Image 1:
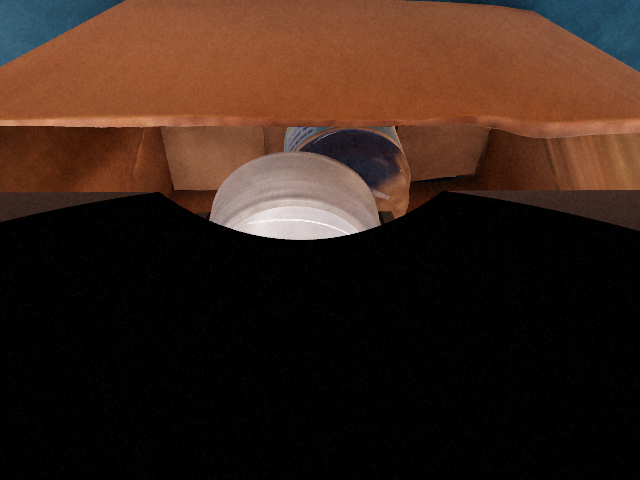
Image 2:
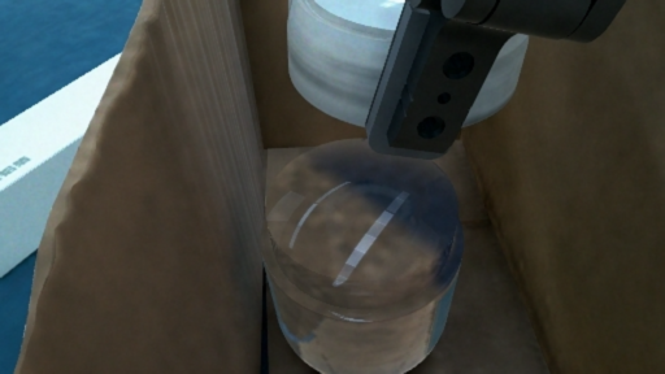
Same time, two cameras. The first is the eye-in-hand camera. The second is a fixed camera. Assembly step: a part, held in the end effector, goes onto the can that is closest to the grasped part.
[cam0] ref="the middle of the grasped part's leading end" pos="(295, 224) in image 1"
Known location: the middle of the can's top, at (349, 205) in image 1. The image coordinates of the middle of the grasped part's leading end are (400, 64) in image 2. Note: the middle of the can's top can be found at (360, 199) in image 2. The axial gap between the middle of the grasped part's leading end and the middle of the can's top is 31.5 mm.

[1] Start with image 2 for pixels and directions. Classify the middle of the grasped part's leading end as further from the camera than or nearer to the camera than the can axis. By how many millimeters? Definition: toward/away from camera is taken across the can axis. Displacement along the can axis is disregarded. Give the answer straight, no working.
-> 30.3 mm further
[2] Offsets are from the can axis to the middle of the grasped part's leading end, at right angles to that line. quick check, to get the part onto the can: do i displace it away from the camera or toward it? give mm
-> toward the camera, 30.3 mm
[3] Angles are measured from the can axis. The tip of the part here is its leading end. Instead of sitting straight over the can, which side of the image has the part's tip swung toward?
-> Left
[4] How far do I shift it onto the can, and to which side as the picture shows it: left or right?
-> 11.2 mm to the left
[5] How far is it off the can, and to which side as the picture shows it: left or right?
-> 11.2 mm to the right
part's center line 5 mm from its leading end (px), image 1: (295, 231)
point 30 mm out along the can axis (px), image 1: (356, 246)
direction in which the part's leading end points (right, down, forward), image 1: [-0.04, -0.67, 0.74]
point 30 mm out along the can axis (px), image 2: (360, 126)
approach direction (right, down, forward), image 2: [0.04, 0.70, 0.71]
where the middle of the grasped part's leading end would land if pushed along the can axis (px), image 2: (395, 140)
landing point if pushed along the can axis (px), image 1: (295, 181)
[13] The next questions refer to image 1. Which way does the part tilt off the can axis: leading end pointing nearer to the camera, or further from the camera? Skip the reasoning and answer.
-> further
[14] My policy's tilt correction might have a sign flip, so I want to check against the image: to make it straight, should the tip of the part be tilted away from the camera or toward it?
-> The tip should be tilted toward the camera.
